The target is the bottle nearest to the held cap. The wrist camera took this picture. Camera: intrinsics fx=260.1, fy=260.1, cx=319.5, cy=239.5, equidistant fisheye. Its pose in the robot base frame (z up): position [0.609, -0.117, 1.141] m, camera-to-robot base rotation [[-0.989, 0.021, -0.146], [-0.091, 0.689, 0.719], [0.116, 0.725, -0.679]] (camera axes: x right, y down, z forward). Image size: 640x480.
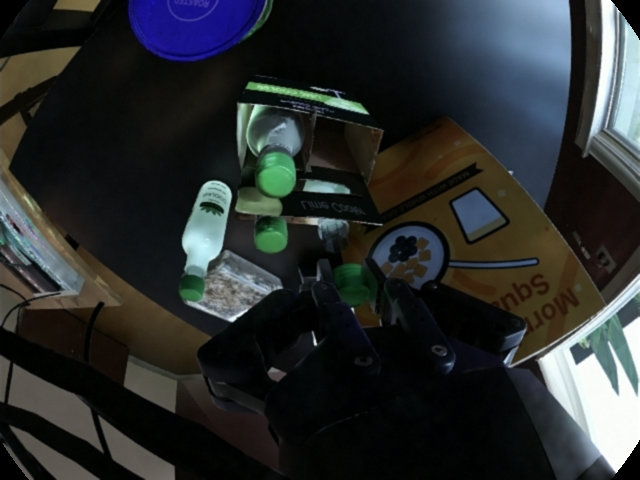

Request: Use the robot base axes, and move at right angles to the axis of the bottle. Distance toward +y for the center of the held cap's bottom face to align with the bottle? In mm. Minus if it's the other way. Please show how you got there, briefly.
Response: Move to the right ≈ -2.7 mm, along [-0.96, -0.29, 0.00]
Move away from the viewer ≈ 10.9 mm, along [-0.29, 0.96, 0.00]
y: -2.7 × -0.29 + 10.9 × 0.96 = 11.2 mm
=> 11.2
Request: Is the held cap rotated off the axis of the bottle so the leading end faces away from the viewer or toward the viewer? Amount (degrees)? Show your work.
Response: If it were straight, the held cap would be seen about 56° from end-on
It's seen about 51° from end-on
Its tail end leans 56 - 51 = 5° toward the viewer, so its leading end points away from the viewer
=> Away, 5°
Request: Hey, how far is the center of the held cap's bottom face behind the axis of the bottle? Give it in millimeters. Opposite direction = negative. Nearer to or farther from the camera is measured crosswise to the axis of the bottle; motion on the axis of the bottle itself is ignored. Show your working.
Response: Leading end at (347, 275), bottle at (336, 244)
Gap along the axis ≈ 37.9 mm
Pushed straight on, it lands at (338, 234)
Its miss has a component of 9.7 px toward the viewer
Scale that way ≈ 0.88 px/mm
Offset = 9.7 / 0.88 = 11.0 mm
=> -11.0
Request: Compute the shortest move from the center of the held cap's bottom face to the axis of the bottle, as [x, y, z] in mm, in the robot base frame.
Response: [-0.6, 11.2, 0.0]
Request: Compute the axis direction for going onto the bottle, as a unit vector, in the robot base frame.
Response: [0.00, 0.00, -1.00]
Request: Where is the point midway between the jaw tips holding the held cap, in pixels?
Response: (345, 272)
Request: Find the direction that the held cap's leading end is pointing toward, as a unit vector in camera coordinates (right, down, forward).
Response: [-0.08, -0.67, 0.74]
